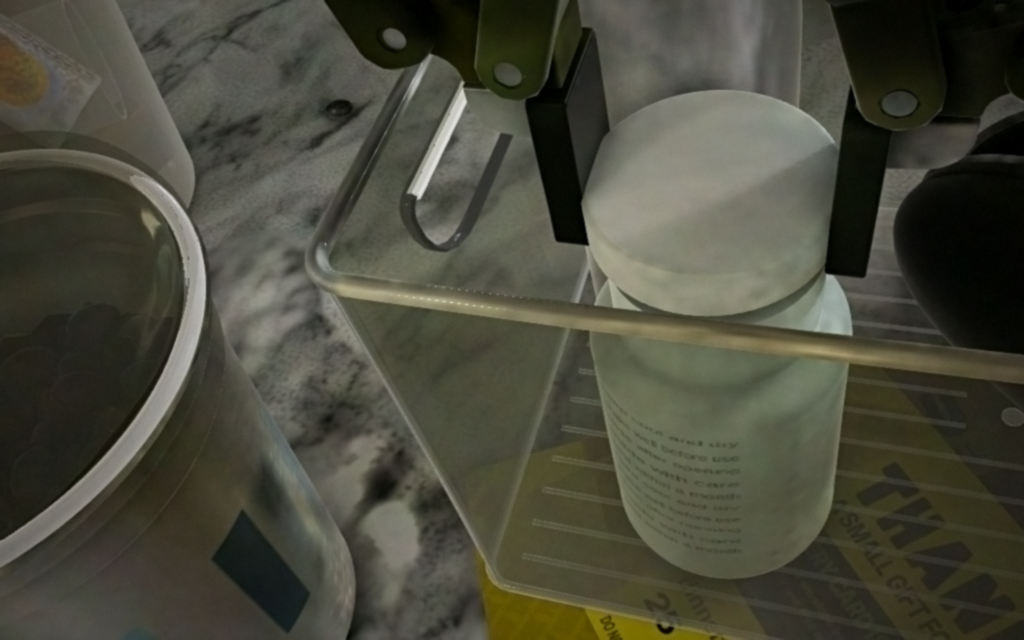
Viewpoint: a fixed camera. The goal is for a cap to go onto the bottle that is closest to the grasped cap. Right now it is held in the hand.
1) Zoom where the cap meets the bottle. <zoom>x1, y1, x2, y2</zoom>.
<zoom>570, 30, 960, 420</zoom>
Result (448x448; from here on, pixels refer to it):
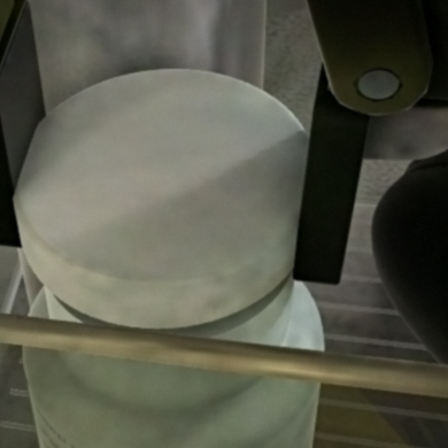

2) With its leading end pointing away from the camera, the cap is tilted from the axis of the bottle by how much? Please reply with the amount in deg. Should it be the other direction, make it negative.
0

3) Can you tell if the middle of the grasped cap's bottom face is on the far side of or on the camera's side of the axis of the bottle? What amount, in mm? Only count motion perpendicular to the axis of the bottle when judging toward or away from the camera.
5.3 mm to the far side

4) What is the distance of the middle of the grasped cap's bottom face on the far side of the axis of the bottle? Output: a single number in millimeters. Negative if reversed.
+5.3
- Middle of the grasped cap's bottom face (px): [161, 214]
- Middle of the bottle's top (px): [165, 241]
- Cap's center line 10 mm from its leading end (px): [159, 171]
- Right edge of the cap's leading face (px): [311, 204]
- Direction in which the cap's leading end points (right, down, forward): [0.19, 0.59, 0.78]
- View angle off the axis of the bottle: 41°

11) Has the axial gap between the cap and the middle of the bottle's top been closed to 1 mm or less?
Yes
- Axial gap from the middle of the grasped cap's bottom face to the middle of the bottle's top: 0.6 mm
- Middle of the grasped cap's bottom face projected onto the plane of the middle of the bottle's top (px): [162, 217]
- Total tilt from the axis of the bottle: 0°
